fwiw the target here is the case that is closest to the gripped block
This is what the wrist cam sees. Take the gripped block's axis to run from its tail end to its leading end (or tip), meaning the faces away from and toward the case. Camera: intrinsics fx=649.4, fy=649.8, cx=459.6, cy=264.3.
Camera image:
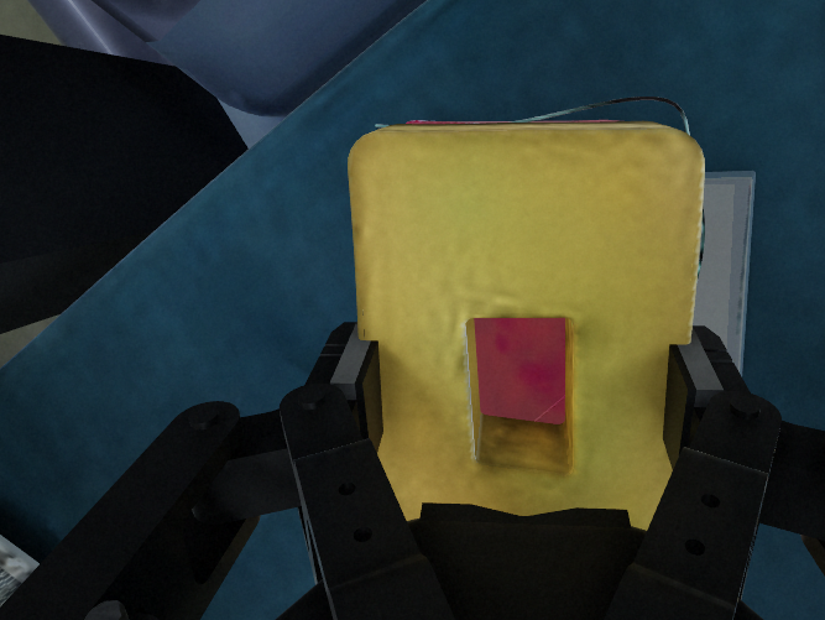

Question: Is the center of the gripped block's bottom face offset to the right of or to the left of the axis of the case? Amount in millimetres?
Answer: left, 1.6 mm

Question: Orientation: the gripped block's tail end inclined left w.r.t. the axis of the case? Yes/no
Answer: no

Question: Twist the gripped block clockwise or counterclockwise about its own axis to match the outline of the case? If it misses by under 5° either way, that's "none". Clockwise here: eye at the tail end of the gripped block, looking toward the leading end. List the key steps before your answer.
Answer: Across its leading end, its midline runs from [381, 347] to [663, 351]
Matched to the case, that would run from [381, 347] to [663, 350]
So it's rolled about 0°
Final answer: none

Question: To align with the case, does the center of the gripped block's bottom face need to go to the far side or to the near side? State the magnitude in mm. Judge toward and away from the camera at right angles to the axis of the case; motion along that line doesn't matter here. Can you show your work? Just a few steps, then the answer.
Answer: Leading end at [519, 349], case at [524, 356]
Gap along the axis ≈ 10.6 mm
Pushed straight on, it lands at [523, 337]
Its miss has a component of 18.0 px to the near side
Scale that way ≈ 3.49 px/mm
Offset = 18.0 / 3.49 = 5.2 mm
Final answer: far side, 5.2 mm

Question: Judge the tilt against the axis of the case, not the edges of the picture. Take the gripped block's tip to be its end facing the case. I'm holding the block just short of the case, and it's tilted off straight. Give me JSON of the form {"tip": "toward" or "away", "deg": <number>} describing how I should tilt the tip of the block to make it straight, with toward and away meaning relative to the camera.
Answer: {"tip": "away", "deg": 4}

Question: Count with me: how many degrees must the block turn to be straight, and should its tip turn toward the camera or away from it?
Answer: 4 degrees, away from the camera.
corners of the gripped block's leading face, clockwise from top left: [368, 123], [680, 119], [649, 542], [391, 532]
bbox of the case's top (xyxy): [369, 115, 697, 579]
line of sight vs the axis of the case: 19°
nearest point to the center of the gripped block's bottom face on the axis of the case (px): [520, 369]
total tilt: 8°
